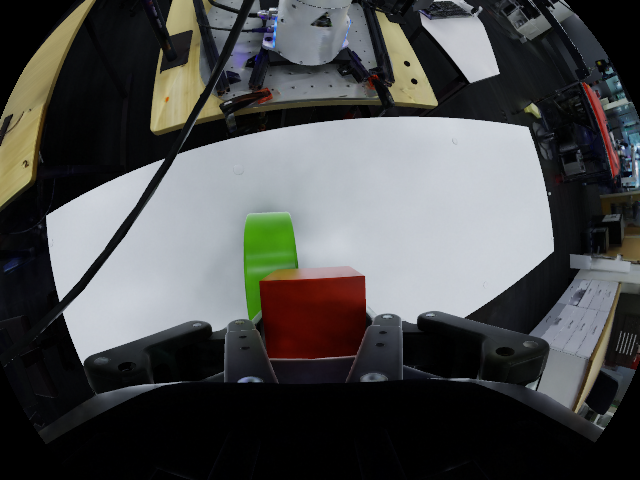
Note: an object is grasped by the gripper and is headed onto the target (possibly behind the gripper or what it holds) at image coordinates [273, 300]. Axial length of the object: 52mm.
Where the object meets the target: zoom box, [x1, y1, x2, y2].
[200, 220, 390, 410]
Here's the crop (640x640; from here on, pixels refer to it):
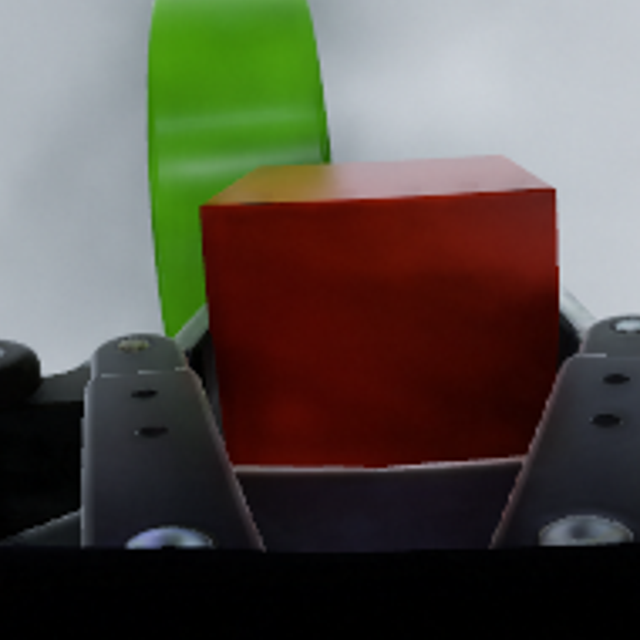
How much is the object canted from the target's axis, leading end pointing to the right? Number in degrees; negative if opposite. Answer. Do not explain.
+10.9
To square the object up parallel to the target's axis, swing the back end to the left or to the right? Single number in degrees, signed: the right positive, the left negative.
+10.9
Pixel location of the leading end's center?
(386, 281)
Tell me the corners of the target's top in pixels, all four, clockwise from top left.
(150, 223), (337, 209), (346, 317), (163, 332)
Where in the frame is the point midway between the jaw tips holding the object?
(386, 329)
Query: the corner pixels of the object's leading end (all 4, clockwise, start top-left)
(256, 166), (503, 153), (511, 385), (274, 396)
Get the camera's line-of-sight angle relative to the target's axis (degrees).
13.9°
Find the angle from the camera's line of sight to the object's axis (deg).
14.2°
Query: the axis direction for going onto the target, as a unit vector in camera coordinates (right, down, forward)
[-0.21, 0.01, 0.98]
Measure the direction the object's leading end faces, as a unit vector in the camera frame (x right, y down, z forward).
[-0.02, 0.02, 1.00]
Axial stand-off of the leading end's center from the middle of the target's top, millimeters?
Hard to tell when looking along the axis: about 0 to 14 mm. A side view would help.
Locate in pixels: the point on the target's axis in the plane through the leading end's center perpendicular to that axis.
(250, 285)
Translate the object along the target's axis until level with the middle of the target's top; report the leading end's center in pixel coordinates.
(376, 269)
